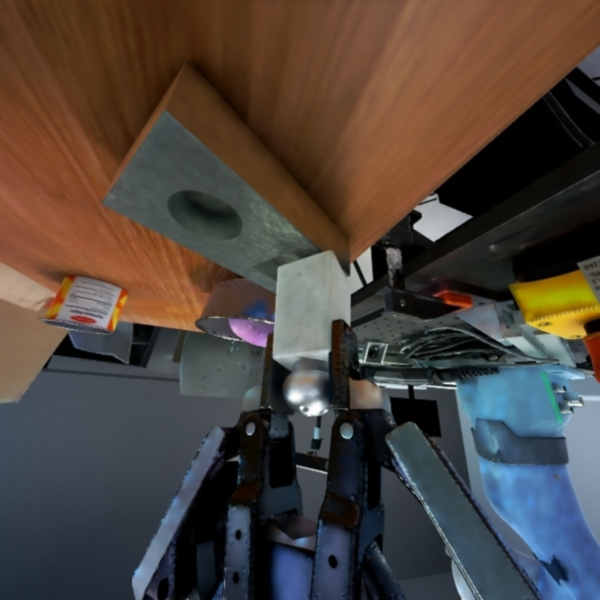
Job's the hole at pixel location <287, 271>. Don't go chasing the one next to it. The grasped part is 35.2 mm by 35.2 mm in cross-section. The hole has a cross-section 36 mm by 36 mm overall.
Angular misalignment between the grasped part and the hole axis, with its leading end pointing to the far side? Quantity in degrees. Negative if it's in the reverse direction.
14.5

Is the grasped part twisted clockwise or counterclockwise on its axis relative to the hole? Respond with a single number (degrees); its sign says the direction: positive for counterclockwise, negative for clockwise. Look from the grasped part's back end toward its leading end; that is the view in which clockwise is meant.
-9.6

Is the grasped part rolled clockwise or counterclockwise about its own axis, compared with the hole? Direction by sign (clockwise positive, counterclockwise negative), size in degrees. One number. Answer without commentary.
9.6

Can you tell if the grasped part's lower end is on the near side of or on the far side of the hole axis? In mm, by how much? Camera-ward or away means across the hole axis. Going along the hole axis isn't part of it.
near side, 16.2 mm

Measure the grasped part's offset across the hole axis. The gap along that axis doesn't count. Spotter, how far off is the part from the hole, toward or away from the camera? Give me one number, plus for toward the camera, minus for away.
+16.2 mm

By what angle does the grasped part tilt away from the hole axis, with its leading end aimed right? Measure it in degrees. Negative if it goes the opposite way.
0.3

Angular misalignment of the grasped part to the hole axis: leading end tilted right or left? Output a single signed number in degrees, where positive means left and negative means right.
-0.3
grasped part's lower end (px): (315, 276)
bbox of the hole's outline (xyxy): [251, 251, 322, 285]
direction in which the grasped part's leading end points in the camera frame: [0.07, -0.81, 0.59]
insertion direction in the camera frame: [0.07, -0.93, 0.36]
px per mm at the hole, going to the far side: 0.7
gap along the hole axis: 11.1 mm
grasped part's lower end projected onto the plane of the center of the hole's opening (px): (316, 261)
